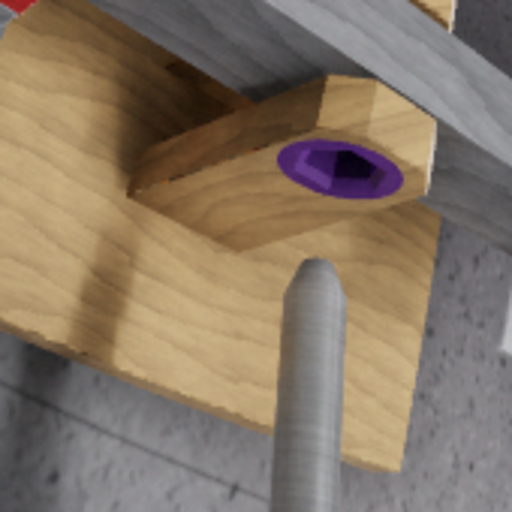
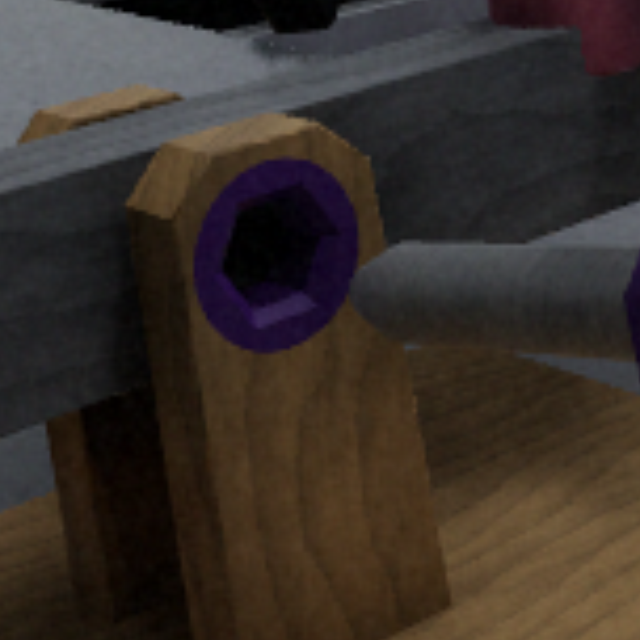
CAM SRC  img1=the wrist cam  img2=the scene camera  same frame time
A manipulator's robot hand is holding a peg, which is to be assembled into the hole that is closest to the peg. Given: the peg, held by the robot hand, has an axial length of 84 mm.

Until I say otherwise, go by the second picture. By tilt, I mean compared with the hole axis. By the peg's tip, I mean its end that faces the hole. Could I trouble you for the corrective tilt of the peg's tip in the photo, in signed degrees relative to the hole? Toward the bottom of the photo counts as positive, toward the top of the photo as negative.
-9°

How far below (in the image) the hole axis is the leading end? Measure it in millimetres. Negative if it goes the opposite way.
0.6
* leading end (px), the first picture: (316, 262)
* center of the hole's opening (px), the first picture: (340, 169)
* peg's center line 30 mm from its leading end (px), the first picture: (304, 494)
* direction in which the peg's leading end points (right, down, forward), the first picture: [0.05, -0.82, 0.57]
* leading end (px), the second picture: (367, 291)
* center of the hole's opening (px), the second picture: (277, 255)
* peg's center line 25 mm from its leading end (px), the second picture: (580, 301)
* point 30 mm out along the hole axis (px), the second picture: (499, 325)
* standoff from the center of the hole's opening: 13.4 mm
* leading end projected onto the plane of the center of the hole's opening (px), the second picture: (276, 261)
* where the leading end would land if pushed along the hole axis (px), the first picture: (336, 169)
